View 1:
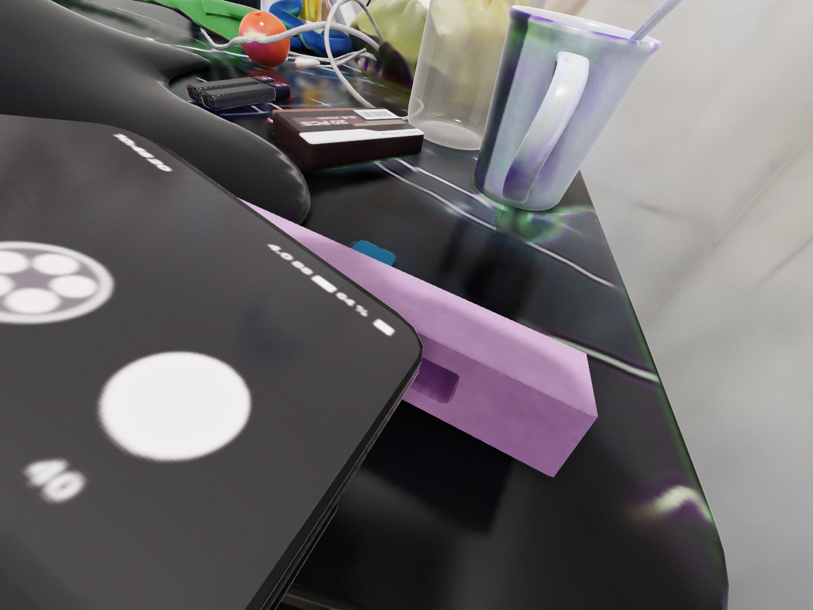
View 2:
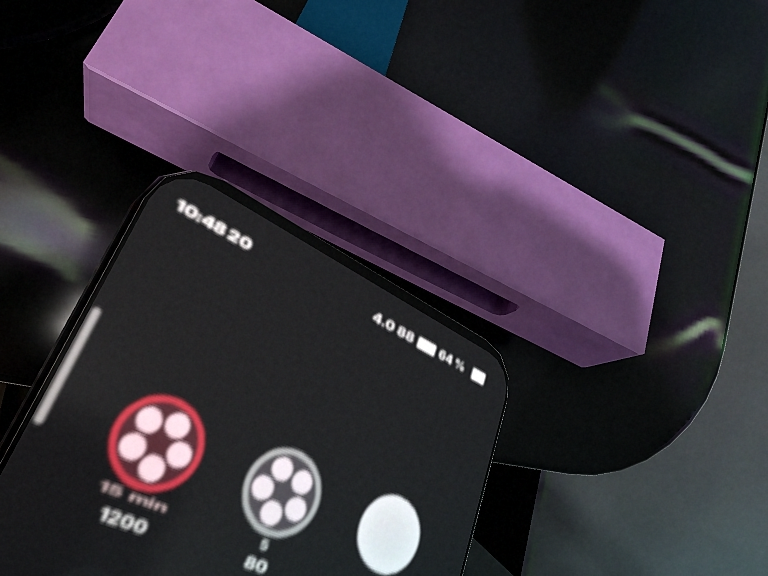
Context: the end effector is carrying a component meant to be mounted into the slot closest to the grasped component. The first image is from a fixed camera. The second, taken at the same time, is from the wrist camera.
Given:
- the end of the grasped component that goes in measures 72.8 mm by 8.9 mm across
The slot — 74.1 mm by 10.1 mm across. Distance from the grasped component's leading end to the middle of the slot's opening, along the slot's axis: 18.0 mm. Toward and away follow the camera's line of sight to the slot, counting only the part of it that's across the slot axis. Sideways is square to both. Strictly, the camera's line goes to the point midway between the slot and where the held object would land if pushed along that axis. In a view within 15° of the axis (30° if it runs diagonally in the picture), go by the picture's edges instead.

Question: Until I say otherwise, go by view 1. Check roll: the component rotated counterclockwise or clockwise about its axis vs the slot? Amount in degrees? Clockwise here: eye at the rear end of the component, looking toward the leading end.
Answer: 12° clockwise
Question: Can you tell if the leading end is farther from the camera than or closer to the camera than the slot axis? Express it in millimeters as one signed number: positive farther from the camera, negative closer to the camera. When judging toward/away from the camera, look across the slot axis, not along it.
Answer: -14.1
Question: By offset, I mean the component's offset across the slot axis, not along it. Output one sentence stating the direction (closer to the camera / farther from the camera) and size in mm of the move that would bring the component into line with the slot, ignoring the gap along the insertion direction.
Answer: Move it 14.1 mm farther from the camera.
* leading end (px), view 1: [277, 244]
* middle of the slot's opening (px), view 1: [326, 328]
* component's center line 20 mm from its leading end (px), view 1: [188, 270]
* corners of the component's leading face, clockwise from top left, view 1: [157, 137], [421, 325], [400, 356], [151, 174]
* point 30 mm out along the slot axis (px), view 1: [243, 387]
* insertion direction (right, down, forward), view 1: [0.34, -0.33, 0.88]
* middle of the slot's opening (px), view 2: [370, 241]
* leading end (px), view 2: [358, 268]
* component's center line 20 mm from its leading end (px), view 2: [318, 376]
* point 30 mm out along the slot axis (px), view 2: [321, 368]
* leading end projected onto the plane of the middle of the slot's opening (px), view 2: [391, 183]
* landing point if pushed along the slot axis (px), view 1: [326, 230]
